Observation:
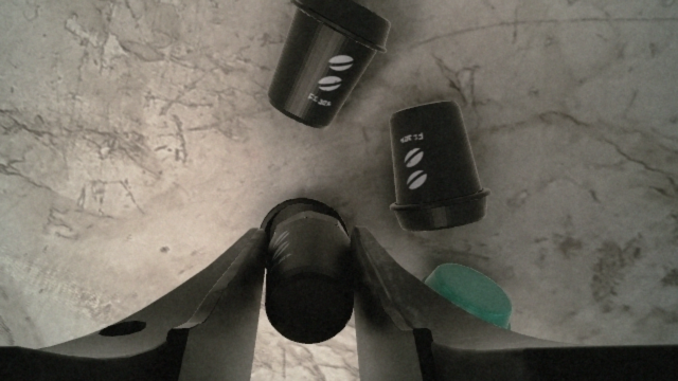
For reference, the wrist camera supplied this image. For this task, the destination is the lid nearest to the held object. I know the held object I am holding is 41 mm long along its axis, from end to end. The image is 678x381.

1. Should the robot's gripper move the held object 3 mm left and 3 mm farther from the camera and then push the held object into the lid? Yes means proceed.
No. Tilt the held object's rear end 6.4° left and 3.2° closer to the camera, pivoting on its leading end. Then make that move, and slide it straight in.
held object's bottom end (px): [310, 248]
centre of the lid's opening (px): [303, 242]
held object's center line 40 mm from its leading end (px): [309, 307]
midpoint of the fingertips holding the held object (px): [309, 222]
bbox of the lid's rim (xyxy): [262, 203, 343, 280]
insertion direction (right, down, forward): [0.03, -0.21, 0.98]
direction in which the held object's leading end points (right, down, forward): [-0.05, -0.30, 0.95]
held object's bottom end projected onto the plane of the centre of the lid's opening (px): [313, 239]
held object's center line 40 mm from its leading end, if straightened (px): [296, 296]
